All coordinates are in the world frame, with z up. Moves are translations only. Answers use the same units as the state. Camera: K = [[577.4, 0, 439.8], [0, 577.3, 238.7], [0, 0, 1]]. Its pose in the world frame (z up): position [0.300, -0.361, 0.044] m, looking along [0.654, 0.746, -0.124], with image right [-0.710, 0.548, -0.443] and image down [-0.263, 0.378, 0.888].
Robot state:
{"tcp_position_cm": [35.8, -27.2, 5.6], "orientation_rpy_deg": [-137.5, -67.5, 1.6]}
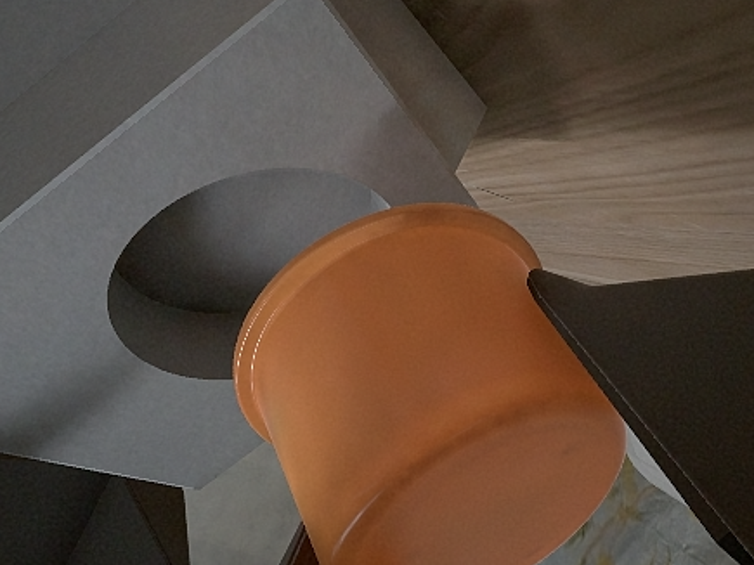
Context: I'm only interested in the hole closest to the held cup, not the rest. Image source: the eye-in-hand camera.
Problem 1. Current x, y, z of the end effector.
[35.8, -27.2, 5.6]
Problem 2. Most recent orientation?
[-137.5, -67.5, 1.6]
